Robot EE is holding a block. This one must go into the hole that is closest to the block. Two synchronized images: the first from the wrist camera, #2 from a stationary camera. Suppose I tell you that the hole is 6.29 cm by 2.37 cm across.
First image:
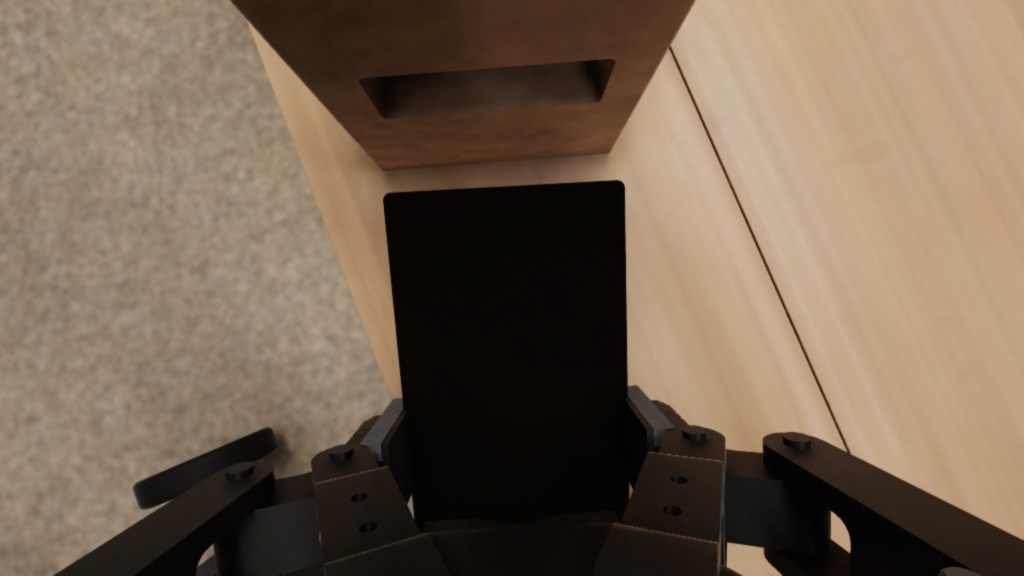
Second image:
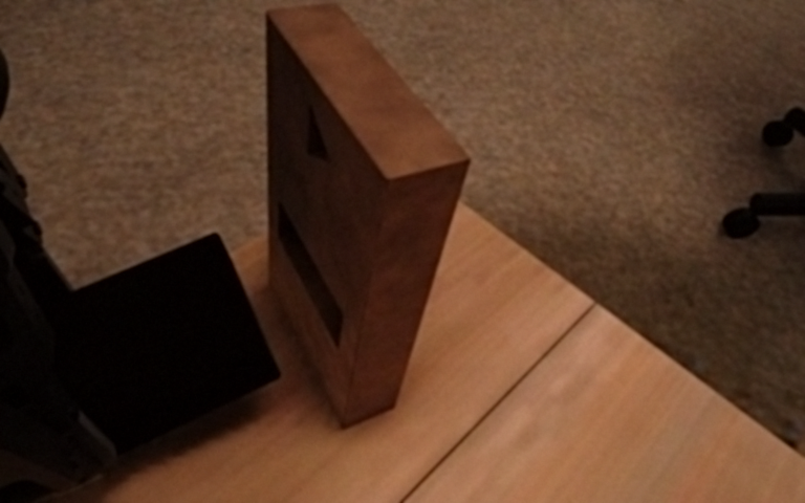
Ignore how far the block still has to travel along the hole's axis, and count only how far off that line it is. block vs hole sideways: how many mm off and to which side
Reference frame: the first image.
2 mm, right

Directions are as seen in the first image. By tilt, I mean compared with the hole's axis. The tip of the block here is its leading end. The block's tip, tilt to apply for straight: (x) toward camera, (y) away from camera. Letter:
y

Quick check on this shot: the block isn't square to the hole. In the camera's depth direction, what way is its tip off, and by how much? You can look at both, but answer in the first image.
Toward the camera, 14°

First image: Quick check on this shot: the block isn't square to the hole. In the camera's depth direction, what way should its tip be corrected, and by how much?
Away from the camera, 14°

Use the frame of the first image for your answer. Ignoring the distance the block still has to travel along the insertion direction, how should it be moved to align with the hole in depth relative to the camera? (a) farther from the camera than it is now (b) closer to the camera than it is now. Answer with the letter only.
b
